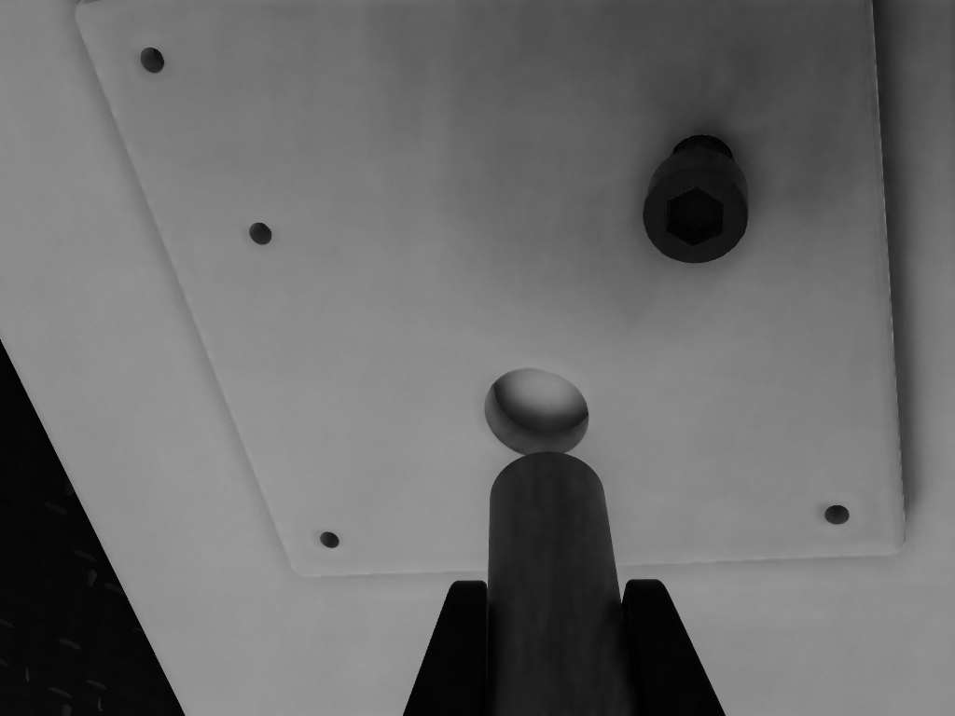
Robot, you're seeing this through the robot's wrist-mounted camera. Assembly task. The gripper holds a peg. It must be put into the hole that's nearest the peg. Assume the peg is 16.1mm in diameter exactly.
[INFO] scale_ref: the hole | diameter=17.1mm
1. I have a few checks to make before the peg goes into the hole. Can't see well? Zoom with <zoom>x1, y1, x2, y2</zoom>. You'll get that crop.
<zoom>200, 186, 730, 716</zoom>
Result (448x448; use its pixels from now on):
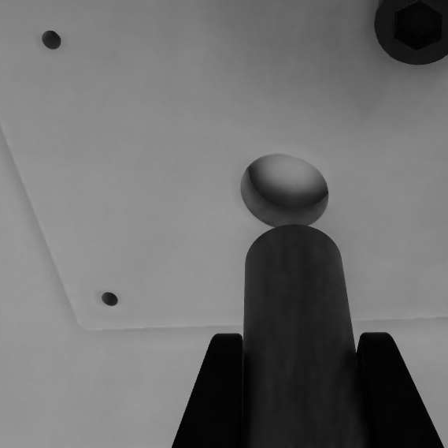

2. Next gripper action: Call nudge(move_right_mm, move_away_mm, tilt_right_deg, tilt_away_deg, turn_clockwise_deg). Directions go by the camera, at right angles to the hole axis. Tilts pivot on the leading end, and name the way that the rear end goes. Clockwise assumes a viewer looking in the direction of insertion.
nudge(-5.3, 4.1, -11, 6, 0)

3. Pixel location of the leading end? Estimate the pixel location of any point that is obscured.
(293, 264)

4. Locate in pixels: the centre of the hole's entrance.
(283, 192)

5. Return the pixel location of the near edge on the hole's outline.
(294, 155)

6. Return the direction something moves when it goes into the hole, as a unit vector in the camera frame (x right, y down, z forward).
[0.22, -0.48, 0.85]

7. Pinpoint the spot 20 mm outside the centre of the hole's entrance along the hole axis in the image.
(264, 252)

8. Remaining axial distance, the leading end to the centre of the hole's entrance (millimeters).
26 mm

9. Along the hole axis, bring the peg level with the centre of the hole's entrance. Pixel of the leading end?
(315, 183)

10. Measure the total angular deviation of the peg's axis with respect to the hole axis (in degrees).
12°
